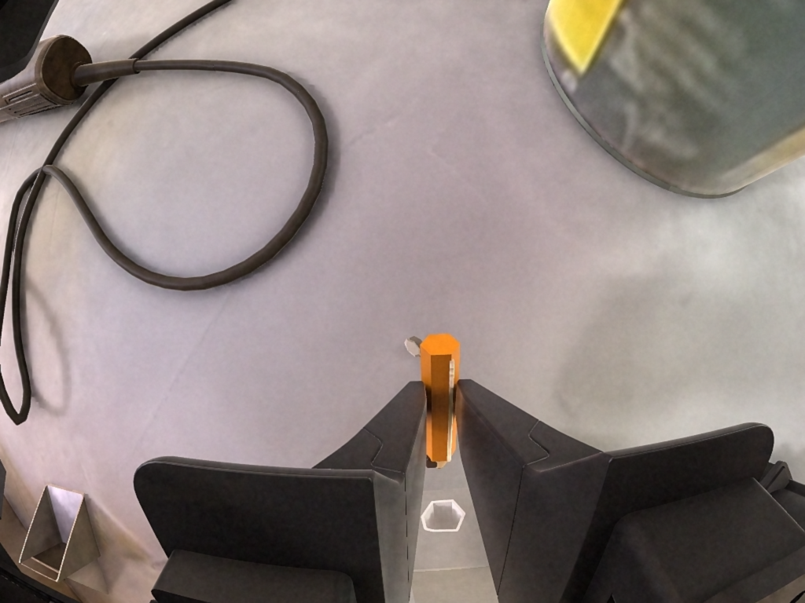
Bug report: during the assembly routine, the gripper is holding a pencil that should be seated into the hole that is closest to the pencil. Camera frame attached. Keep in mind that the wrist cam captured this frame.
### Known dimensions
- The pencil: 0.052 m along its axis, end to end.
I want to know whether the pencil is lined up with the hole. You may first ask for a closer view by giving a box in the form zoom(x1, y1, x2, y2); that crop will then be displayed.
zoom(340, 390, 520, 570)
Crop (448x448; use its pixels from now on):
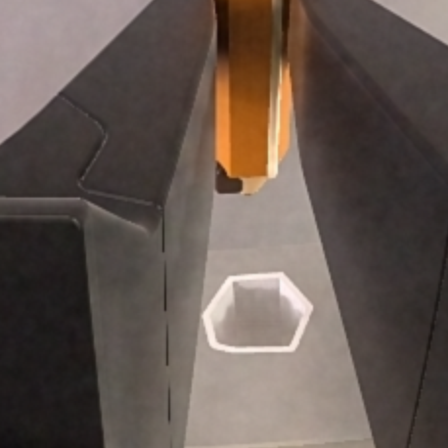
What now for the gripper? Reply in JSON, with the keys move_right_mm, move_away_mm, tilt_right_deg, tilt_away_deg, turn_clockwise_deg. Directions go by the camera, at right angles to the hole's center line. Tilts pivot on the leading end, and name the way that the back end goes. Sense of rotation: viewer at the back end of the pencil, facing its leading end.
{"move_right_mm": 0.1, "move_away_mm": -8.7, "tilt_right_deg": -3, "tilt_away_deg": 7, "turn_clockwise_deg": 0}
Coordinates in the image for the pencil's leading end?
(248, 195)
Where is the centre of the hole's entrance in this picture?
(257, 314)
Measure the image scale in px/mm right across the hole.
7.3
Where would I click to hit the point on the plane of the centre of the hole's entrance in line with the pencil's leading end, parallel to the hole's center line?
(253, 267)
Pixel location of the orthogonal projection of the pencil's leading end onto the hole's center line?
(252, 244)
